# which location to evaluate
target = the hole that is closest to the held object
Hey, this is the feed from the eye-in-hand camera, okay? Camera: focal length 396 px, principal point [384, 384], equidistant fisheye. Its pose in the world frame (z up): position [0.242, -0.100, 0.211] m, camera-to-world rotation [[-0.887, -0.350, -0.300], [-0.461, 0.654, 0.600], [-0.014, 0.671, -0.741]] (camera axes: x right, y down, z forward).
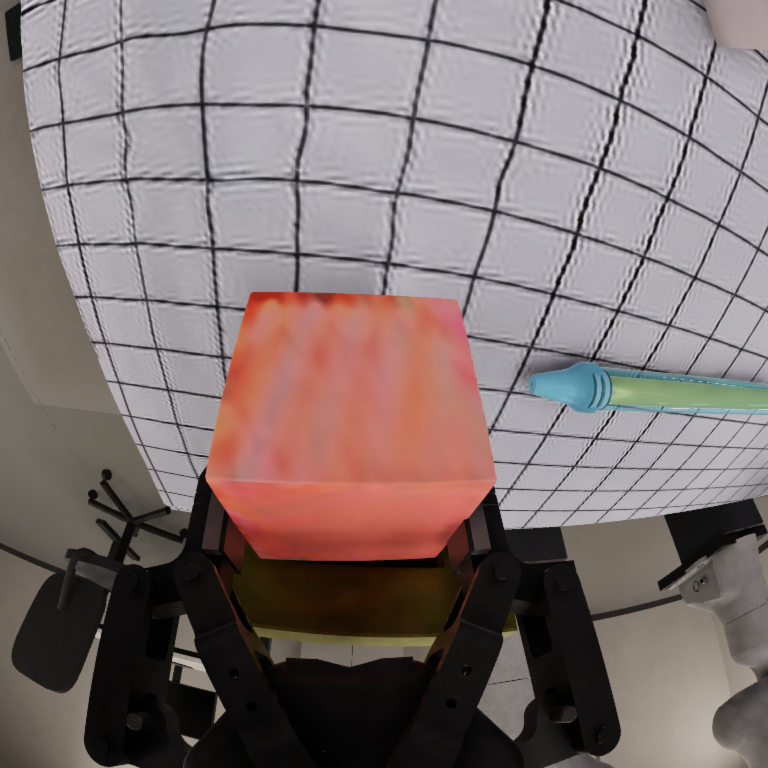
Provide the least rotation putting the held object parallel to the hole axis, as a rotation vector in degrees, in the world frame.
[7, 3, 1]

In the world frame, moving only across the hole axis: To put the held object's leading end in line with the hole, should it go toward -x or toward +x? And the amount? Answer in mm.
5 mm -x

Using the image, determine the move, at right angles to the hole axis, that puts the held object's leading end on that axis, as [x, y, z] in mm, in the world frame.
[-4.8, -2.0, -0.4]

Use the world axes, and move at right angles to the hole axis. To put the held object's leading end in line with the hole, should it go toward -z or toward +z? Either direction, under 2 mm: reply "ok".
ok

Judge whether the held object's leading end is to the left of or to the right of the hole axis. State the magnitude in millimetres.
5 mm left

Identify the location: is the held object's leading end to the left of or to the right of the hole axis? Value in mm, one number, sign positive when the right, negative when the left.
-5

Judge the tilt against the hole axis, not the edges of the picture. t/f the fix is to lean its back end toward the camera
false

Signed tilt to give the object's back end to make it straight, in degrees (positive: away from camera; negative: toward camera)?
+7°

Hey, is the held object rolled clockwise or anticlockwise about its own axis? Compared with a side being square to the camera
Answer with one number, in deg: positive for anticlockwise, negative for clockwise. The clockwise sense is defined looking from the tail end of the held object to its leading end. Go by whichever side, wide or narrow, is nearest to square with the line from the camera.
2

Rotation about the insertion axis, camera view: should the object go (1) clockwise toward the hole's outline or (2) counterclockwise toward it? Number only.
1

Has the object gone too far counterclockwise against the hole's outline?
Yes

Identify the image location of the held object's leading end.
[345, 482]

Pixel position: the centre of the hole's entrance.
[357, 489]

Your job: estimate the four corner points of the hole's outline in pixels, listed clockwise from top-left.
[286, 423], [434, 432], [448, 567], [259, 557]

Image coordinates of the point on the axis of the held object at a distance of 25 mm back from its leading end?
[345, 452]

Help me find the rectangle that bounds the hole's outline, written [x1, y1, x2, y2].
[259, 423, 448, 567]

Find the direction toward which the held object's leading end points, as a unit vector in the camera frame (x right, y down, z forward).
[-0.10, 0.65, 0.76]

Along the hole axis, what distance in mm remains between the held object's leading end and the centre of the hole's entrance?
6 mm

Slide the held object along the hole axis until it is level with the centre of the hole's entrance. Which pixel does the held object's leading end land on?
[345, 489]

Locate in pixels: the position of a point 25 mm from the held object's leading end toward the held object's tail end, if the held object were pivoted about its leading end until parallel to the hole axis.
[345, 445]
